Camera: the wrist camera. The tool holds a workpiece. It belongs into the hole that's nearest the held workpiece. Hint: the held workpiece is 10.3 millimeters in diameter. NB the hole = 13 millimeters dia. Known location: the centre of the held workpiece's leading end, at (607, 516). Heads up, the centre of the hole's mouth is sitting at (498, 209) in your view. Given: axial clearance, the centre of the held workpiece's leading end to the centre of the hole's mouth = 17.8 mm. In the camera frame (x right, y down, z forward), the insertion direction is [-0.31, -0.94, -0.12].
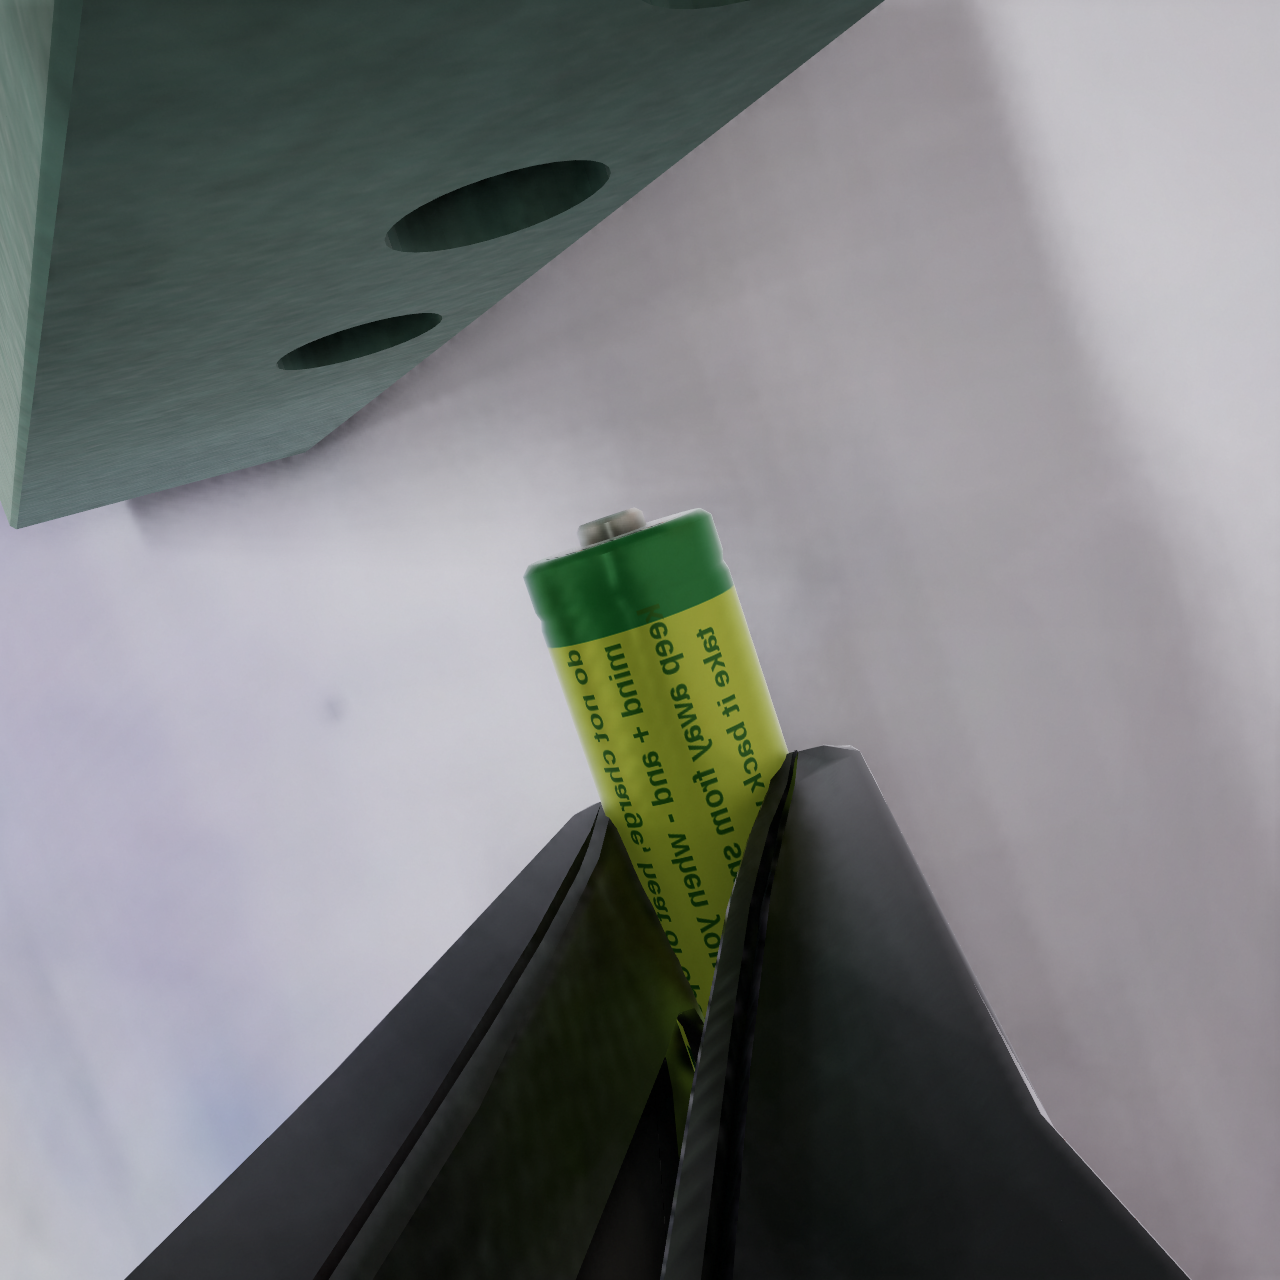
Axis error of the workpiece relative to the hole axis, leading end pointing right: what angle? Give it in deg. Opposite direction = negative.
-1
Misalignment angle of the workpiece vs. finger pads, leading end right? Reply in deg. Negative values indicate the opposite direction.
0
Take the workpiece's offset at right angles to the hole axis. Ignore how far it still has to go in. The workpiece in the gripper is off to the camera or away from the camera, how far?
To the camera, 6.7 mm.
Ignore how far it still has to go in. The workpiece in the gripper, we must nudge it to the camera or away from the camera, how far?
Away from the camera, 6.7 mm.
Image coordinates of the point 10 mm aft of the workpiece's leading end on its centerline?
(667, 697)
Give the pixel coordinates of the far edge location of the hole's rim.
(507, 234)
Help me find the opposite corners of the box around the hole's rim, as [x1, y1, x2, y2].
[385, 160, 609, 252]
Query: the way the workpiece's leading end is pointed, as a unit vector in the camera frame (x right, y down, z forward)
[-0.32, -0.94, -0.13]
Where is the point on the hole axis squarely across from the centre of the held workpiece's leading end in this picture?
(598, 517)
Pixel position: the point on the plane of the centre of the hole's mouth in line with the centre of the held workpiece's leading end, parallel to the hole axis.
(496, 173)
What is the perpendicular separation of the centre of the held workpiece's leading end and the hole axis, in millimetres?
6.7 mm
